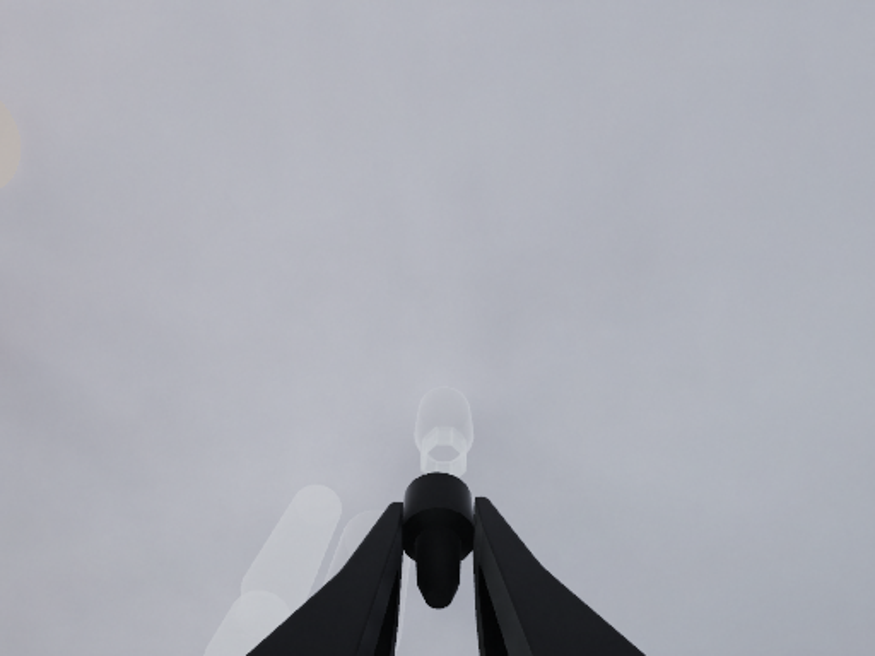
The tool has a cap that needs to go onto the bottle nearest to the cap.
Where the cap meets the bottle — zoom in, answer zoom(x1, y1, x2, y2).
zoom(330, 436, 550, 656)
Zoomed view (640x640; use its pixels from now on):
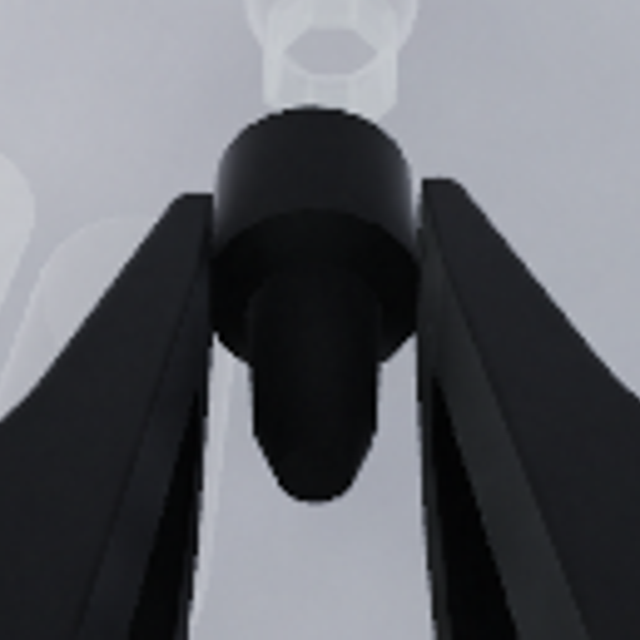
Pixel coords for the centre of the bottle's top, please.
[329, 77]
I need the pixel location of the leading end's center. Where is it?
[313, 187]
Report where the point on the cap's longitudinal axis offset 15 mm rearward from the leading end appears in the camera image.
[311, 316]
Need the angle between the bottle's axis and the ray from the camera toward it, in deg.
26.4°
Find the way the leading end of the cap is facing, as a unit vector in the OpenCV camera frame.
[0.01, -0.32, 0.95]
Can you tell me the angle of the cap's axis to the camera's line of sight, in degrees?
40.5°
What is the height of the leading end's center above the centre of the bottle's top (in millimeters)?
10.1 mm
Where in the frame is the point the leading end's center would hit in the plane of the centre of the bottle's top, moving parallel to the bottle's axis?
[314, 132]
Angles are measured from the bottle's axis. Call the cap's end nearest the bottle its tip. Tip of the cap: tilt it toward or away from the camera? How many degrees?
Away, 9.6°
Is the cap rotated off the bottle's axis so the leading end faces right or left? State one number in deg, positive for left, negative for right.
0.7
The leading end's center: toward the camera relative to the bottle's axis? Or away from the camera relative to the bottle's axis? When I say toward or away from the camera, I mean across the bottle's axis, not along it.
Away
